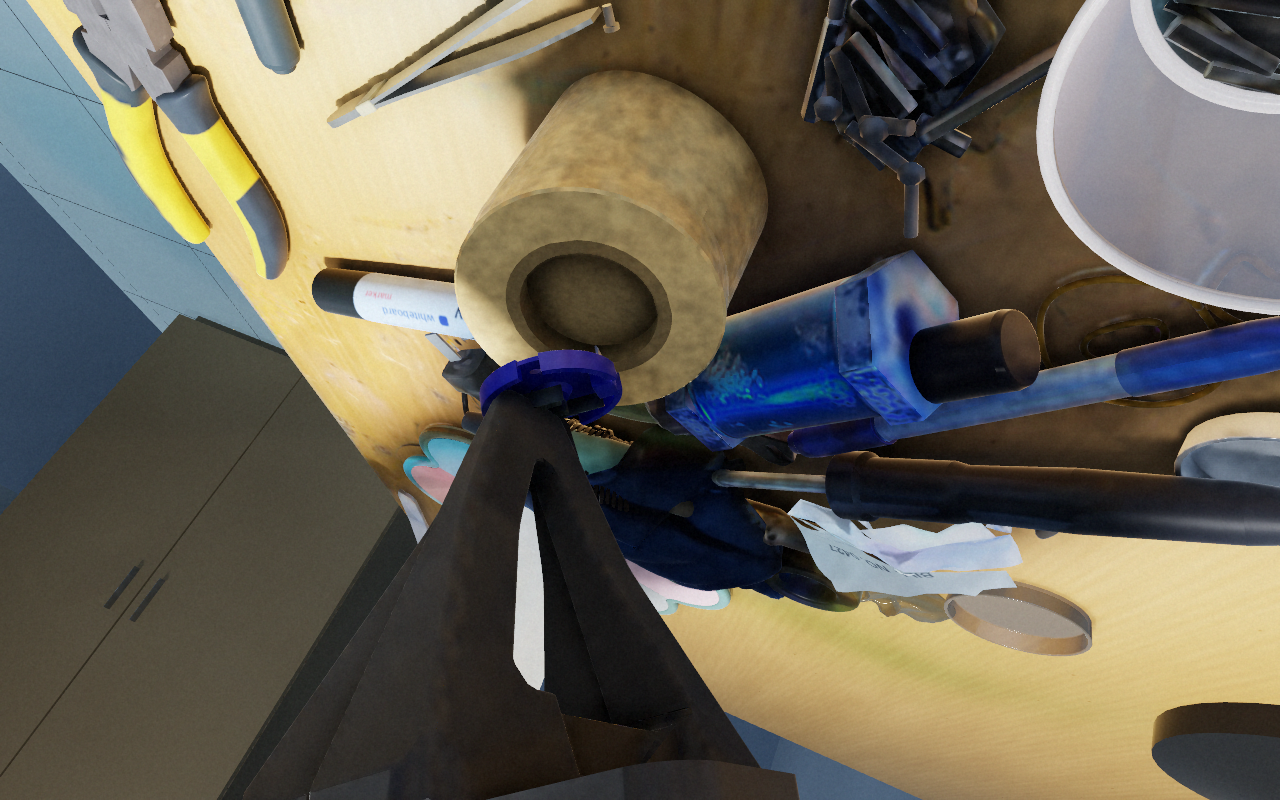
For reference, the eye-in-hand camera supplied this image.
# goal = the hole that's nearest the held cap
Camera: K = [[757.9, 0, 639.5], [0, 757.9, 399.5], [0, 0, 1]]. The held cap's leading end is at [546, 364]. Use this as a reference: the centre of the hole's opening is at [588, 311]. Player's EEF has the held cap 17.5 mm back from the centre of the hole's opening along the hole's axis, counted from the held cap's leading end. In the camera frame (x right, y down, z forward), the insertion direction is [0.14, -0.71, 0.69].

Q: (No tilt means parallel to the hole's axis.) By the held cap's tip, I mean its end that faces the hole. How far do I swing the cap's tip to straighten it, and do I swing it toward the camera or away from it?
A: 12°, away from the camera
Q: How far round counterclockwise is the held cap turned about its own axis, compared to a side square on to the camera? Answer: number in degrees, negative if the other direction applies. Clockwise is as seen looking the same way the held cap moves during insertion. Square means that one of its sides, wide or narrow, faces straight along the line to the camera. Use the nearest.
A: +14
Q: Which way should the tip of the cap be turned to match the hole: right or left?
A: Right
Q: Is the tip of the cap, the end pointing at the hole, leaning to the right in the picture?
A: No
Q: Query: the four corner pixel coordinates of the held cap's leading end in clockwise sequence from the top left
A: [491, 376], [596, 344], [601, 353], [497, 383]
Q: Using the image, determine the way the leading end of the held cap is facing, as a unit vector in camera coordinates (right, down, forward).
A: [-0.21, -0.88, 0.43]
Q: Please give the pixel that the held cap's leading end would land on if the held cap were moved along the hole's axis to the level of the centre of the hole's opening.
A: [564, 309]
